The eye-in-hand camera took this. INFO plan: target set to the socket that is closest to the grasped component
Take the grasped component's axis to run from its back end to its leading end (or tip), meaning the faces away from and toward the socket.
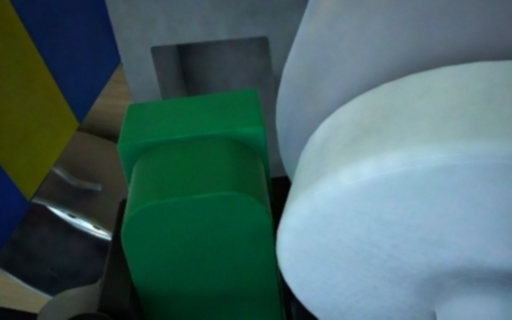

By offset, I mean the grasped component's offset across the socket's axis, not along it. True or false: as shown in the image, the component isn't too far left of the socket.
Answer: True
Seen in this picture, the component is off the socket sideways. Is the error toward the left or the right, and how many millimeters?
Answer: Toward the right, 1.1 mm
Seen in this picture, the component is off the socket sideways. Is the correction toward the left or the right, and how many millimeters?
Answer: Toward the left, 1.1 mm
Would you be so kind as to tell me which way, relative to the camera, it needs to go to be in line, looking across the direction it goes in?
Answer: Toward the camera
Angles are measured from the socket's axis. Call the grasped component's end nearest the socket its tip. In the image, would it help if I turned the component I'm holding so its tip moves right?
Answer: Yes
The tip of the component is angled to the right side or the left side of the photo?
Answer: It is angled to the left side.
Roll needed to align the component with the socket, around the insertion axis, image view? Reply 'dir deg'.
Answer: ccw 2.1
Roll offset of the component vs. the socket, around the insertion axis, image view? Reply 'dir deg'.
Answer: cw 2.1
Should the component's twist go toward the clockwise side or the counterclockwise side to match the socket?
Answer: counterclockwise
